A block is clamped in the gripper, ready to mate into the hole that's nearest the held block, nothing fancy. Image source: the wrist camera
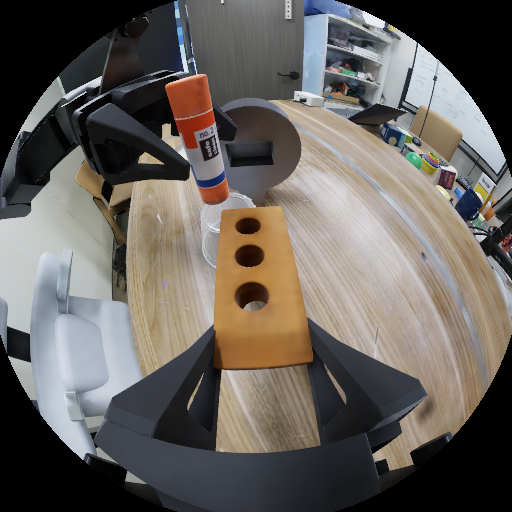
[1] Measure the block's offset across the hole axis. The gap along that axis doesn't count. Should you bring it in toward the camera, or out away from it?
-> In toward the camera
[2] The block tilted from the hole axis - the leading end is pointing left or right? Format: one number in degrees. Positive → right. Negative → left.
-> -1
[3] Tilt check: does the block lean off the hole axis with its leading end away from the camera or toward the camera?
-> away
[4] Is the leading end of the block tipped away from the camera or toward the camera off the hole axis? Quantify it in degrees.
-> away, 7°
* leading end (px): (253, 220)
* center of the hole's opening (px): (250, 154)
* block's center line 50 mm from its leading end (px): (256, 267)
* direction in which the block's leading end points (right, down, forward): [-0.05, -0.80, 0.60]
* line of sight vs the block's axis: 42°
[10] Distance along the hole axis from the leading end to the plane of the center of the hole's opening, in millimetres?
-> Hard to tell at this size: about 90 to 114 mm. A closer look would help.
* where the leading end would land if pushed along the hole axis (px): (250, 163)
